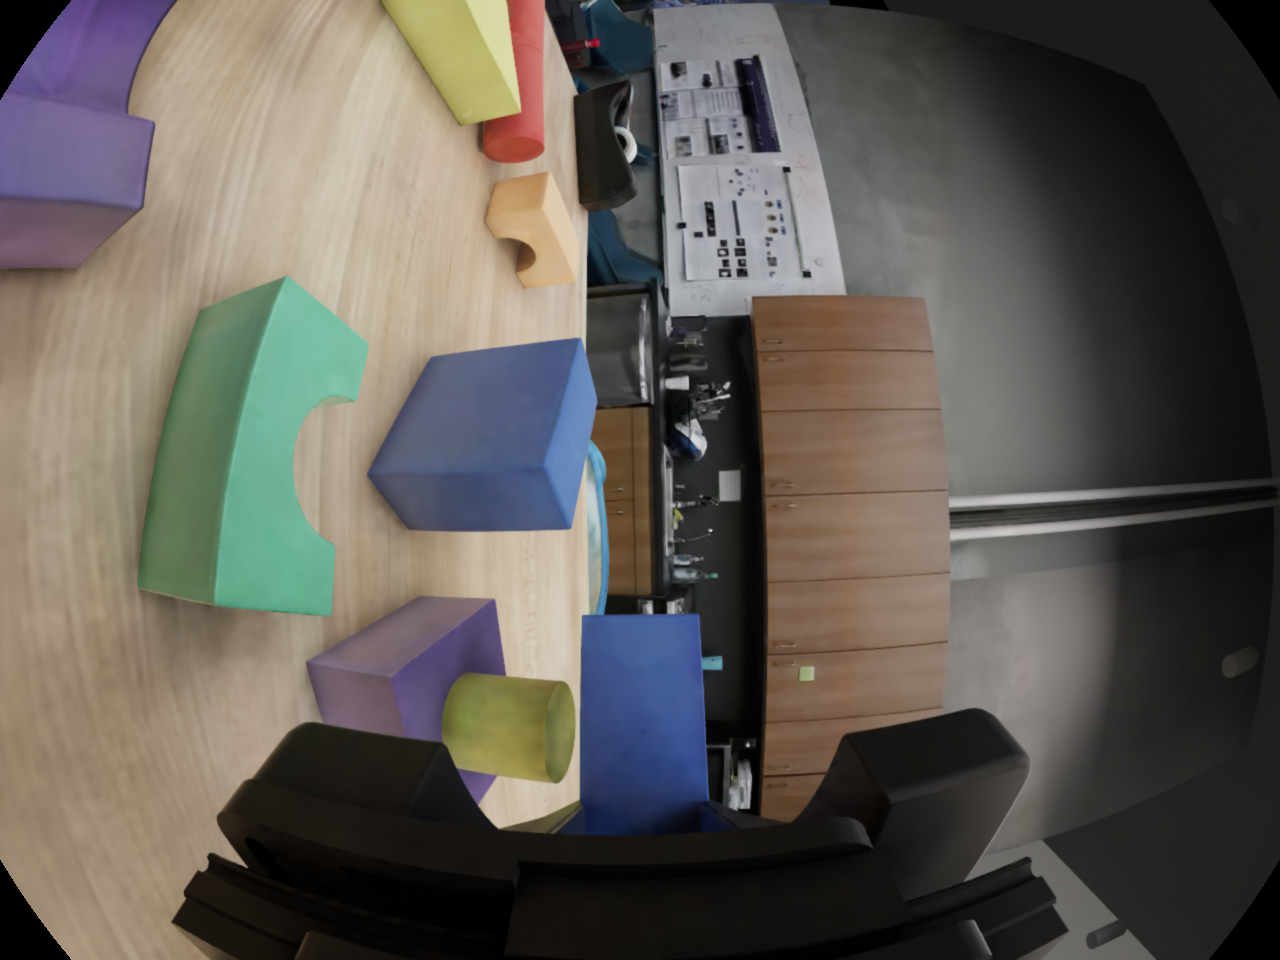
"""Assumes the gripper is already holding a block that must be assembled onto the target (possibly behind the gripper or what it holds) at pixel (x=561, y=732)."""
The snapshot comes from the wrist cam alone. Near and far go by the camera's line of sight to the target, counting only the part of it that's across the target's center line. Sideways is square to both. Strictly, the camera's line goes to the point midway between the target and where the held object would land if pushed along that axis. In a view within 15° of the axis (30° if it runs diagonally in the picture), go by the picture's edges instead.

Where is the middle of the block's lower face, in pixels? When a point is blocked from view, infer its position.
(590, 740)
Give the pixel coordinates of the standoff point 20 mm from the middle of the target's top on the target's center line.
(616, 736)
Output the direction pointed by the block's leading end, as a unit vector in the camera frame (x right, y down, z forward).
[-1.00, 0.01, -0.01]
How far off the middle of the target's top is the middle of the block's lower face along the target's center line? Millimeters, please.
10 mm
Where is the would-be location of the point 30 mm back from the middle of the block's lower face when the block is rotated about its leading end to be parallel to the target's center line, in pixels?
(674, 744)
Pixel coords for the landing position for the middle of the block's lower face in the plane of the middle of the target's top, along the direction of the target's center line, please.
(563, 738)
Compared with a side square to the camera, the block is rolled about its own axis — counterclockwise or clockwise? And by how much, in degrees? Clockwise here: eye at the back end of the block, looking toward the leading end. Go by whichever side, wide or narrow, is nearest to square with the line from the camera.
Clockwise, 2 degrees
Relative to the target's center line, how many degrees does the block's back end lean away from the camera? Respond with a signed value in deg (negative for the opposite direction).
9
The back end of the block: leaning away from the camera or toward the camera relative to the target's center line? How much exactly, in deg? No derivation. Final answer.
Away, 9 degrees
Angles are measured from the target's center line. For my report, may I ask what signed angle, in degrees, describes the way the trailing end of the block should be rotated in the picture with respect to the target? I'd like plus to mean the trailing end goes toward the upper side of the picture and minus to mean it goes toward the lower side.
-3°
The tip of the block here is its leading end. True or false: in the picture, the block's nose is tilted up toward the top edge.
False
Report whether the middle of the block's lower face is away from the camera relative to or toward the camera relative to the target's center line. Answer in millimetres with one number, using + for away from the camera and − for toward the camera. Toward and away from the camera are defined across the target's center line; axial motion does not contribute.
3
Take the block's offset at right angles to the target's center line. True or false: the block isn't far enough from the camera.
False
